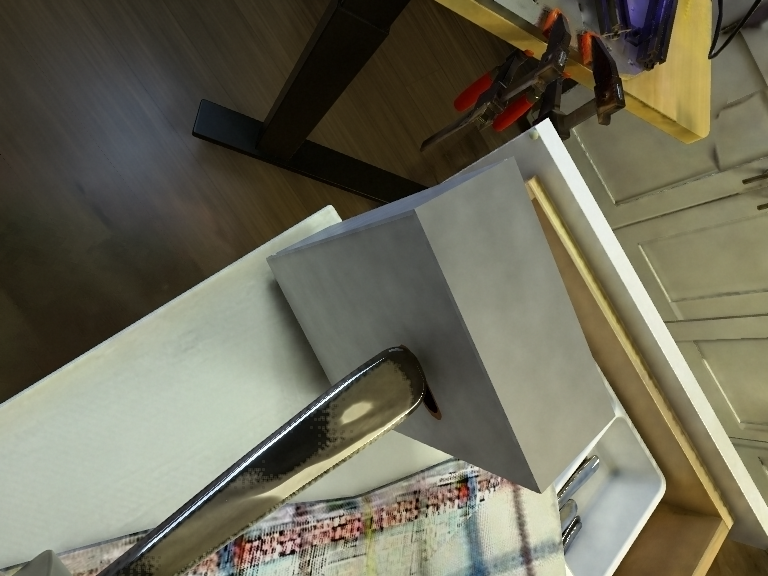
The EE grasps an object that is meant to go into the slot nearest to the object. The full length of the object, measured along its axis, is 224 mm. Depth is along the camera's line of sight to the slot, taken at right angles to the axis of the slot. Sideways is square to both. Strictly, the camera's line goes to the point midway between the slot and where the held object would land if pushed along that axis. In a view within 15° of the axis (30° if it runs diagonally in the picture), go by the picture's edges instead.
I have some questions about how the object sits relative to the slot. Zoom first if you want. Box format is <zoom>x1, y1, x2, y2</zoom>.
<zoom>180, 240, 490, 550</zoom>
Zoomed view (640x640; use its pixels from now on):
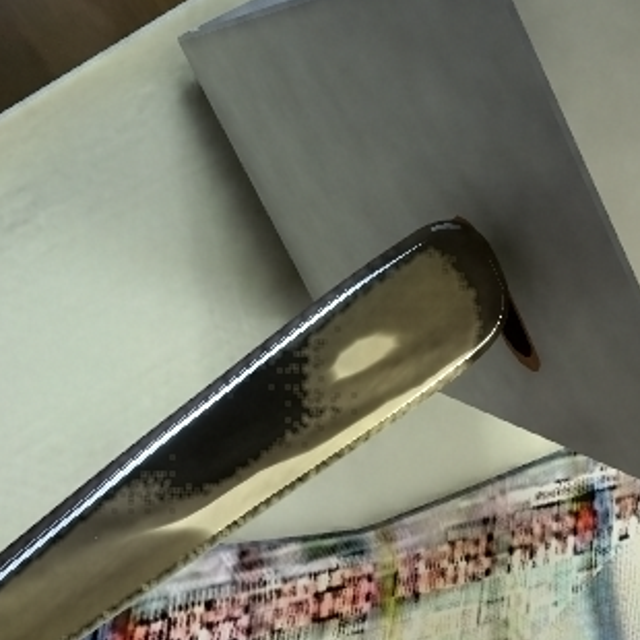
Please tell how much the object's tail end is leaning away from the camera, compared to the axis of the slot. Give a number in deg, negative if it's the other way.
-3
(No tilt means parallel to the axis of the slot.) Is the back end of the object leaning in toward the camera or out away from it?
toward
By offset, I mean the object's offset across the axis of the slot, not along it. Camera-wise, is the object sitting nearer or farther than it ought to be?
nearer
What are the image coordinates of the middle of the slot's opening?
(495, 294)
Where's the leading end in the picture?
(495, 260)
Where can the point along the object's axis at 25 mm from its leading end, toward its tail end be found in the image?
(348, 368)
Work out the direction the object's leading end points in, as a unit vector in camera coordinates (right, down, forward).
[0.75, -0.45, 0.49]
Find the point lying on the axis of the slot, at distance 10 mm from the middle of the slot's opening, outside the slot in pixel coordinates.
(441, 334)
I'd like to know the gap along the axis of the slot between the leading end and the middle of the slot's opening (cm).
0.11
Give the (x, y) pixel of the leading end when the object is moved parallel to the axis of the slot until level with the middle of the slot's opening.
(501, 255)
